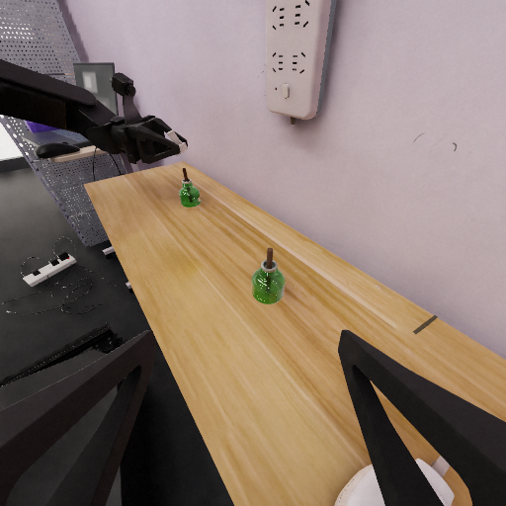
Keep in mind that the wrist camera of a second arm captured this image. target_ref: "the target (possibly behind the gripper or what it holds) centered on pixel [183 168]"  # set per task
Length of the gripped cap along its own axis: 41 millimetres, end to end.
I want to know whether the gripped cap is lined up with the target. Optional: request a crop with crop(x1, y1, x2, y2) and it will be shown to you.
crop(140, 120, 240, 220)
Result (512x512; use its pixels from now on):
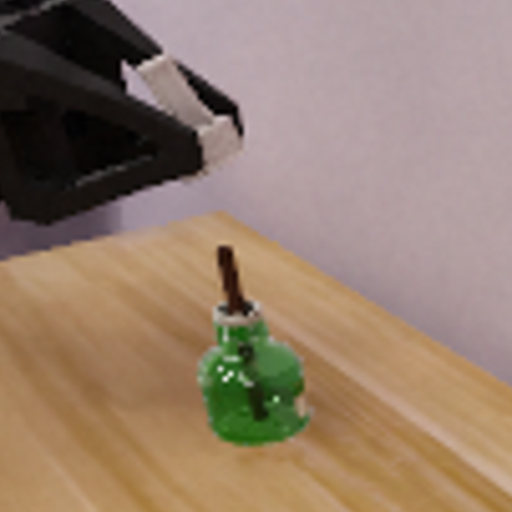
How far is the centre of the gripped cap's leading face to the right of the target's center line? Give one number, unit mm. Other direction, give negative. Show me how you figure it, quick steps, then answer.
Lower end at x=215, y=165, target at x=223, y=248
Gap along the axis ≈ 31.2 mm
Pushed straight on, it lands at x=232, y=243
Its miss has a component of 9.6 px right
Scale that way ≈ 2.45 px/mm
Offset = 9.6 / 2.45 = 3.9 mm
=> 3.9
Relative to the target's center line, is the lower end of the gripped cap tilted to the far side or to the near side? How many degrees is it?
9 degrees to the near side
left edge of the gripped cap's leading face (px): x=183, y=183
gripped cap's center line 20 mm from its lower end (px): x=186, y=116
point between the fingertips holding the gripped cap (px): x=220, y=136
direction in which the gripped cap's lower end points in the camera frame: [0.39, 0.71, 0.58]
